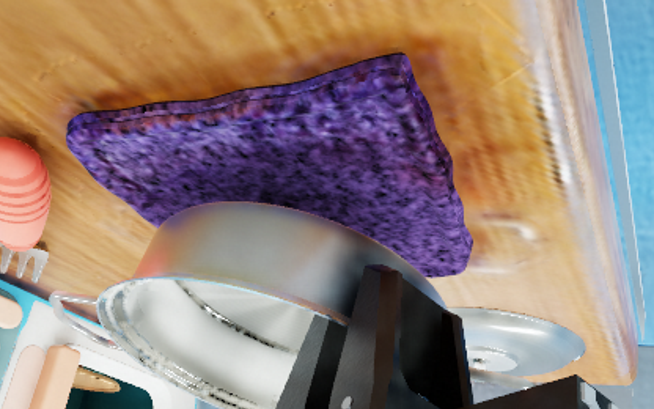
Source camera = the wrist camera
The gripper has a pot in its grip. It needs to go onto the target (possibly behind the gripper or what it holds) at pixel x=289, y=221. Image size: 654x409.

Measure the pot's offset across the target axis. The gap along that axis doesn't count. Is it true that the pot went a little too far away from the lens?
No
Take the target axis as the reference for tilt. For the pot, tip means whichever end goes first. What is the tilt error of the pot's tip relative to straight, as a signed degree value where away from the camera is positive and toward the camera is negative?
+6°
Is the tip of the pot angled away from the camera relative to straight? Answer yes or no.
yes
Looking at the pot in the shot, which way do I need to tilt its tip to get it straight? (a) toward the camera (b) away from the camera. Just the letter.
a
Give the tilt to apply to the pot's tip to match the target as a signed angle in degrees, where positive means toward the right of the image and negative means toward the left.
-8°
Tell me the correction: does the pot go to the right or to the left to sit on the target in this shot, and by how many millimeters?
To the left, 8.9 millimeters
